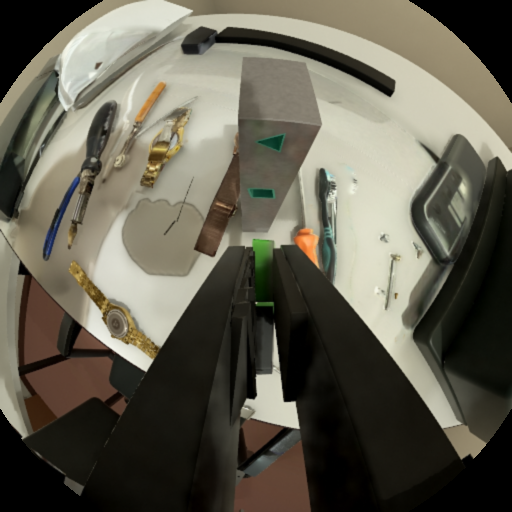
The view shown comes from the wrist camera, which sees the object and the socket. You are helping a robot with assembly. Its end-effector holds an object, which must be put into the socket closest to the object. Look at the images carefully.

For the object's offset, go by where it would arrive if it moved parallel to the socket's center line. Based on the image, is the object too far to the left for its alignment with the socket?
No
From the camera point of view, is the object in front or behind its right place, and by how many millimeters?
In front, 6.9 mm
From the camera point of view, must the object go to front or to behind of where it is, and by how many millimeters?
To behind, 6.9 mm
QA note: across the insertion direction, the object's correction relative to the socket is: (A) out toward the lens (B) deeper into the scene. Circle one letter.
B
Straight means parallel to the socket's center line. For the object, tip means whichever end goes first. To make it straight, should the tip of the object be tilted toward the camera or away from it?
The tip should be tilted 7° toward the camera.
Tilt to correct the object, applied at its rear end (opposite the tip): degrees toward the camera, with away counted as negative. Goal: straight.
-7°
